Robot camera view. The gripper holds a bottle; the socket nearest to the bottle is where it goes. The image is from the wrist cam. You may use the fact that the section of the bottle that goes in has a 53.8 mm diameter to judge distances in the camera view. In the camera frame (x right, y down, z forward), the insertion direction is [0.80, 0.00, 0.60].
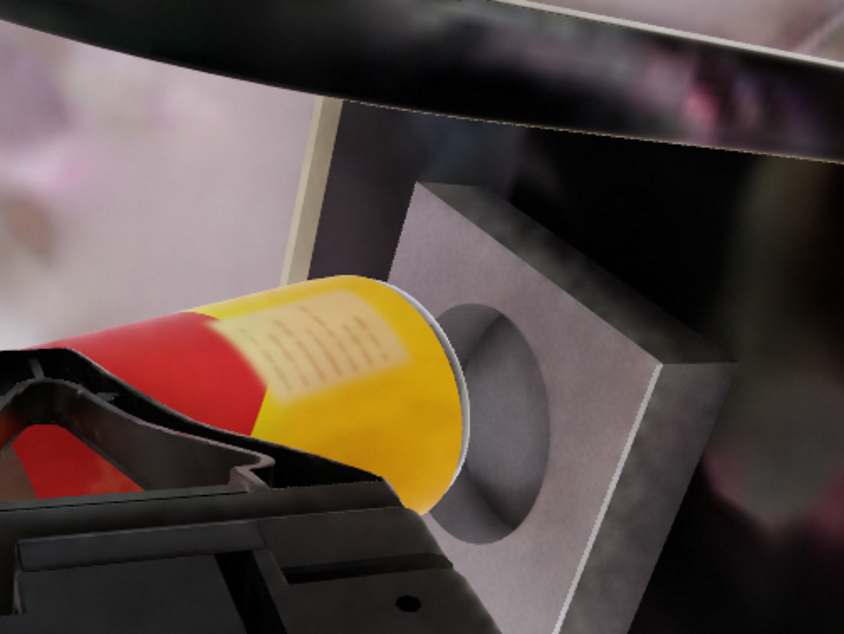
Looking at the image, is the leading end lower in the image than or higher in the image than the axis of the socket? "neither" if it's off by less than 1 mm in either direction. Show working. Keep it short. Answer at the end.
Leading end at (381, 394), socket at (470, 423)
Gap along the axis ≈ 29.4 mm
Pushed straight in, it lands at (490, 390)
Its miss has a component of 31.4 px up in the image
Scale that way ≈ 4.42 px/mm
Offset = 31.4 / 4.42 = 7.1 mm
So: higher
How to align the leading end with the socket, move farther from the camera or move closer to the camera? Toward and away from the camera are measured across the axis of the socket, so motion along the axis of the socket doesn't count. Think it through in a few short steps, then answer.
Leading end at (381, 394), socket at (470, 423)
Gap along the axis ≈ 29.4 mm
Pushed straight in, it lands at (490, 390)
Its miss has a component of 21.4 px closer to the camera
Scale that way ≈ 2.73 px/mm
Offset = 21.4 / 2.73 = 7.8 mm
So: farther
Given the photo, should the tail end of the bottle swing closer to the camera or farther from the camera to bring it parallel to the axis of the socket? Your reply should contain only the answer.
farther
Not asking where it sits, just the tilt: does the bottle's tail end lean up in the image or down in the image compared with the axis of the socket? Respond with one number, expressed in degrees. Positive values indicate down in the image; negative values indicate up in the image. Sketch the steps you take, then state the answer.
Leading end at (381, 394)
50 mm back along its center line: (193, 460)
If it were straight, that would be at (158, 402)
The difference has a component of 59.6 px down in the image
At about 5.44 px/mm, that's 59.6 / 5.44 = 11.0 mm
Its tail end leans asin(11.0 / 50) = 13° that way, so its leading end points up in the image
So: 13
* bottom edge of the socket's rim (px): (475, 544)
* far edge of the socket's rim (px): (402, 425)
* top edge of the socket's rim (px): (465, 303)
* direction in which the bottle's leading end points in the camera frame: [0.64, -0.20, 0.74]
